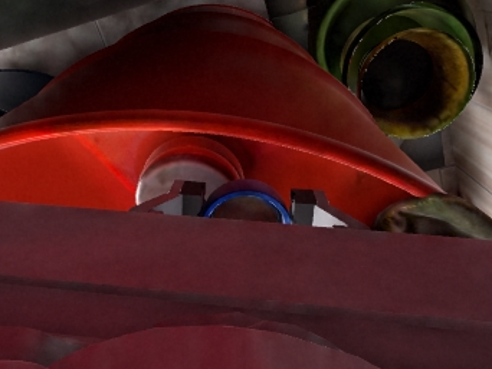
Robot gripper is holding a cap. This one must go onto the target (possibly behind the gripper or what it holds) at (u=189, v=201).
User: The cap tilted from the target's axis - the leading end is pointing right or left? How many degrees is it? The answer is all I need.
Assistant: 0°

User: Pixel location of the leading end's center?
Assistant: (244, 215)

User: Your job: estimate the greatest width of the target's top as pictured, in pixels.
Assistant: 107 px

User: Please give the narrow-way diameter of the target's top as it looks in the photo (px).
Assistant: 93 px

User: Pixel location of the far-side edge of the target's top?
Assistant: (188, 246)

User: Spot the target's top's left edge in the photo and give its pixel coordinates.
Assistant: (135, 199)

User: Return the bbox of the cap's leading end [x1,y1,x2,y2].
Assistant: [202, 177, 287, 250]

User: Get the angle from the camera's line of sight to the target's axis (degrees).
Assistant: 33°

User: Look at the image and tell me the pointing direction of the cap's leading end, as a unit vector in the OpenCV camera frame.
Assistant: [0.01, -0.30, 0.96]

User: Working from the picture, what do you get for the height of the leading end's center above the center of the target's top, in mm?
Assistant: 10.3 mm

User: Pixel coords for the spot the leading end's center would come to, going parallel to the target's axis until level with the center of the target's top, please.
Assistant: (243, 203)

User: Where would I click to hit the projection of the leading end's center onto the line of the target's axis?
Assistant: (187, 213)
